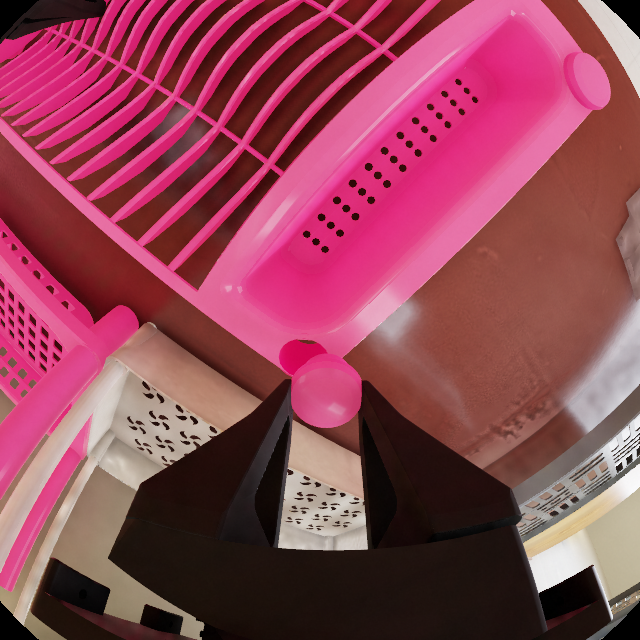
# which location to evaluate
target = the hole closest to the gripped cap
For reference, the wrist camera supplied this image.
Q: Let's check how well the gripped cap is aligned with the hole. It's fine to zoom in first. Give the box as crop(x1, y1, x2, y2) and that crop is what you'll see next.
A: crop(250, 280, 420, 450)
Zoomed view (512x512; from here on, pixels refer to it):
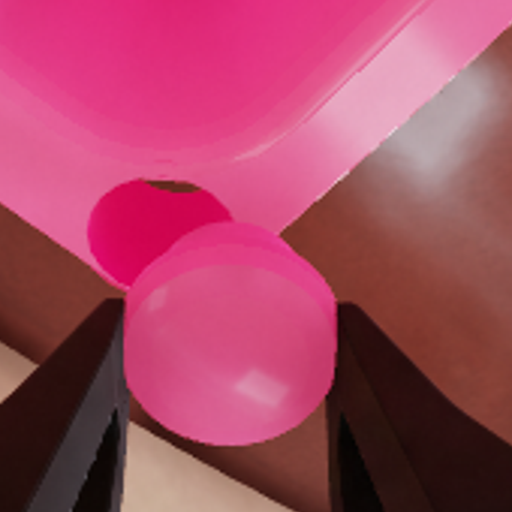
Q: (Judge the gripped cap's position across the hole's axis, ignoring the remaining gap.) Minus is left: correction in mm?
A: -11.1 mm
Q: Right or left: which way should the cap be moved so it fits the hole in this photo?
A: left
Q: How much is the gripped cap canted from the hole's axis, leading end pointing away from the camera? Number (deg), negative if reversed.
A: 13.1
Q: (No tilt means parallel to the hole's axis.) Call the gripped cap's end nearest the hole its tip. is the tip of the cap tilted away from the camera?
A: yes
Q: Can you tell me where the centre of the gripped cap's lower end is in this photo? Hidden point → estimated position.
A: [230, 290]
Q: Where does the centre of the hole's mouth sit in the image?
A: [162, 238]
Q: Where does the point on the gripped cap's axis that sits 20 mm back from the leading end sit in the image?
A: [229, 360]
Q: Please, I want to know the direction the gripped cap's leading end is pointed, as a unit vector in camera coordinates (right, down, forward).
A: [0.03, -0.27, 0.96]
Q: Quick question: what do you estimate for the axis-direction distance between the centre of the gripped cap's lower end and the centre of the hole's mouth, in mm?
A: 11.6 mm
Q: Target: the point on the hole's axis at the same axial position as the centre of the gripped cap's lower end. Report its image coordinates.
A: [155, 285]
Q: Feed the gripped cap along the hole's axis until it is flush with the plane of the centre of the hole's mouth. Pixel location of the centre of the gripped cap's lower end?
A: [232, 243]
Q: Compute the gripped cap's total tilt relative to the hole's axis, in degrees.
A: 13.1°
